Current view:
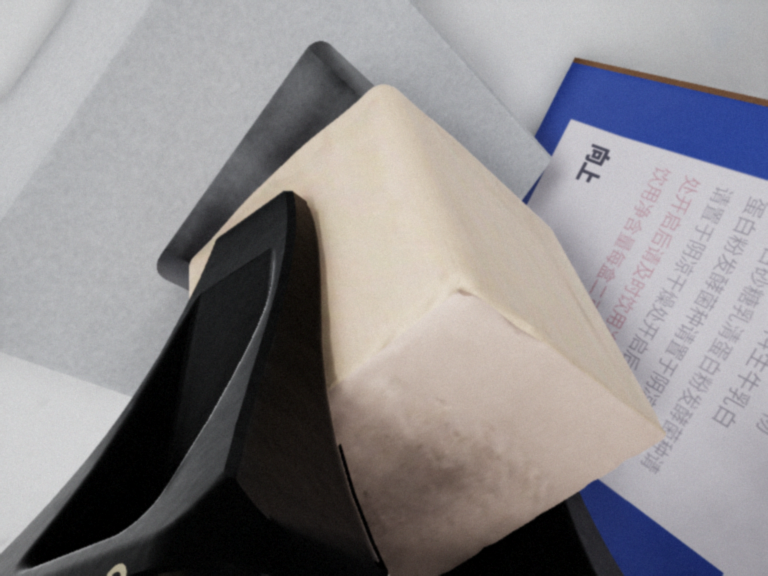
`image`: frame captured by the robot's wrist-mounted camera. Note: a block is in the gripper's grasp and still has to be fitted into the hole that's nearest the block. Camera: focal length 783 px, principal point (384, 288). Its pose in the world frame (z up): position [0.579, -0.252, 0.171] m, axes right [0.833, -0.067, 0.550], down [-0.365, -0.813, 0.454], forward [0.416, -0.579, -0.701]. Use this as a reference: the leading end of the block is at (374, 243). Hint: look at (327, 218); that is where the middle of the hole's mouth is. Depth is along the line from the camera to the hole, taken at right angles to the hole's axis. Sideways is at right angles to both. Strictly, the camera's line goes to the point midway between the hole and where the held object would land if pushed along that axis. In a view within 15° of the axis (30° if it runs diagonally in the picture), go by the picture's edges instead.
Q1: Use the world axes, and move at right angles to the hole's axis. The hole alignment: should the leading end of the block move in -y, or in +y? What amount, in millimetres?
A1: +y, 1.4 mm

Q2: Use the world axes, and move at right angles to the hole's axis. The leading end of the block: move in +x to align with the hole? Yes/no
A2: no

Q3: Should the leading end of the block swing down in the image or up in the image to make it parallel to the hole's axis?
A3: down

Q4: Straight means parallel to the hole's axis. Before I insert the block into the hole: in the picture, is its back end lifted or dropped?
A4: Dropped

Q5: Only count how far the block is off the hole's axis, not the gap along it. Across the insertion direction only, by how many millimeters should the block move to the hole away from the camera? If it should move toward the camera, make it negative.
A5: -3.4 mm

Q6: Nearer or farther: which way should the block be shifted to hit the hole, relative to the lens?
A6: Nearer

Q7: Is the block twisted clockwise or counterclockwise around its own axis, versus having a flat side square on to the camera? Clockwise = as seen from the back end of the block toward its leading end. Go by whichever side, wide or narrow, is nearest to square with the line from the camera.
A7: counterclockwise

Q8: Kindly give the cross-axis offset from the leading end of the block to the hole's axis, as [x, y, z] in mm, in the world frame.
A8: [-3.8, 1.4, 0.0]

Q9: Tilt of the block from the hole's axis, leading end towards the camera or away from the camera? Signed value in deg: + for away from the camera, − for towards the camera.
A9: 8

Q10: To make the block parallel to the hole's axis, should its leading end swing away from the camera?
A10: no

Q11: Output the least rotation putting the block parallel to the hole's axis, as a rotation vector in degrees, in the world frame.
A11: [-8, 23, 0]

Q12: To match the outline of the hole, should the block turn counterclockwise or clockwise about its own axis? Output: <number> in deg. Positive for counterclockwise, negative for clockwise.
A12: -1

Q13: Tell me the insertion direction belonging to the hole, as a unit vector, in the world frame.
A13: [0.00, 0.00, -1.00]

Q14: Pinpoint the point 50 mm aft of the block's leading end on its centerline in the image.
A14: (426, 423)

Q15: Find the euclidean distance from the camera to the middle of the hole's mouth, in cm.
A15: 18.1 cm

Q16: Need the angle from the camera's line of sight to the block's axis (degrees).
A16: 41°

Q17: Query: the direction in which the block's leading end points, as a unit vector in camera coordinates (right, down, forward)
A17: [-0.19, -0.67, 0.72]

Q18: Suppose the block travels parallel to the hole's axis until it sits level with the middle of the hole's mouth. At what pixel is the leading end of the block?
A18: (342, 218)

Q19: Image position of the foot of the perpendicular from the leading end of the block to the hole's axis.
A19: (359, 243)
